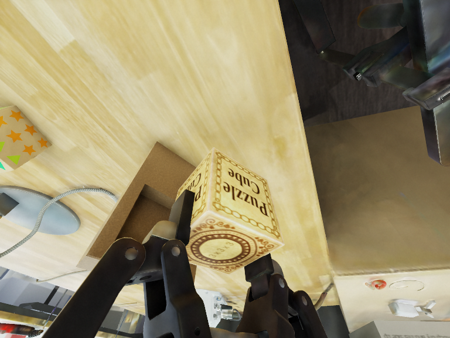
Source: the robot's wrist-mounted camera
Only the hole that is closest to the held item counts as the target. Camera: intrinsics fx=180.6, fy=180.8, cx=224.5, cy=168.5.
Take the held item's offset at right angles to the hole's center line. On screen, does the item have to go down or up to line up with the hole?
Up
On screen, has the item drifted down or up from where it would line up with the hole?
Down
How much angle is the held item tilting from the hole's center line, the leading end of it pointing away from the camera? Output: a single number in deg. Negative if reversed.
2
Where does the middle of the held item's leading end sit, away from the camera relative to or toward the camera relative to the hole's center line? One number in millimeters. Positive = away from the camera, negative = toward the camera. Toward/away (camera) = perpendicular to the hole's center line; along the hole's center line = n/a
0.7
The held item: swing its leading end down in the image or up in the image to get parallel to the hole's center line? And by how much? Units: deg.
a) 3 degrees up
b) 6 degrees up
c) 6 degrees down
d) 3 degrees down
b
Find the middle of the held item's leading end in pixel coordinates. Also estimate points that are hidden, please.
(201,229)
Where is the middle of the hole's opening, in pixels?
(161,222)
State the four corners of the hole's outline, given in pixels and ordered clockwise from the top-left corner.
(145,183), (192,209), (179,265), (114,241)
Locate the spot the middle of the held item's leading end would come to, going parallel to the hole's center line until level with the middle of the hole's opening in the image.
(176,244)
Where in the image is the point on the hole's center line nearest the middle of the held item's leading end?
(184,203)
